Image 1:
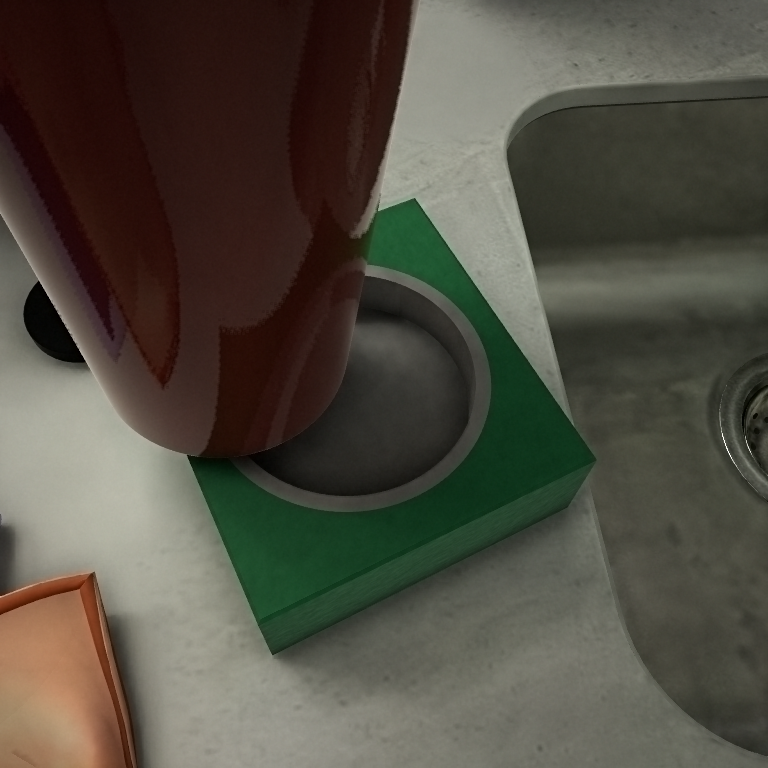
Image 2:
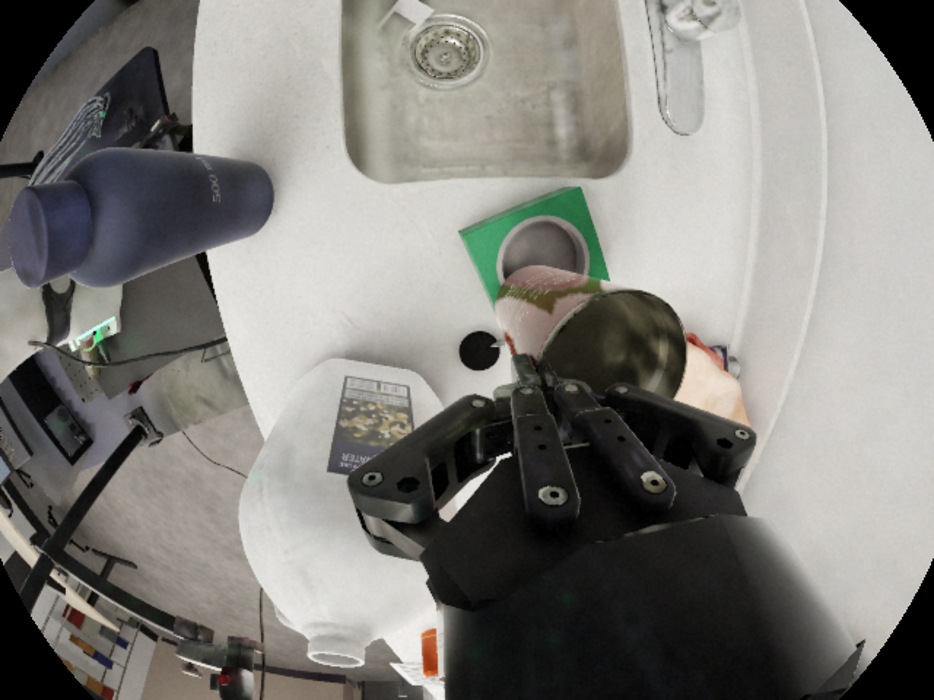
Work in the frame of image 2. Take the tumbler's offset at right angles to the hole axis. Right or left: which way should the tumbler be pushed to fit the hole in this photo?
It should be pushed to the right.
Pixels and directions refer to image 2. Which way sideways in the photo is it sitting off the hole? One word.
left
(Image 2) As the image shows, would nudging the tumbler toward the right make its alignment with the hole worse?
No
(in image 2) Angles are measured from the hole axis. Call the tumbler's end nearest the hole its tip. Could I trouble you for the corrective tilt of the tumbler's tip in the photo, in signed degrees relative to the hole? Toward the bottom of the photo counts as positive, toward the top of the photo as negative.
-3°
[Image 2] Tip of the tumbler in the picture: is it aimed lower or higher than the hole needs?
lower
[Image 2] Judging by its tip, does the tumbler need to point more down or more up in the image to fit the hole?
up
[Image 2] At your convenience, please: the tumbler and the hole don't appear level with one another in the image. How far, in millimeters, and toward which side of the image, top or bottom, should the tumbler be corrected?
Toward the top, 34.4 mm
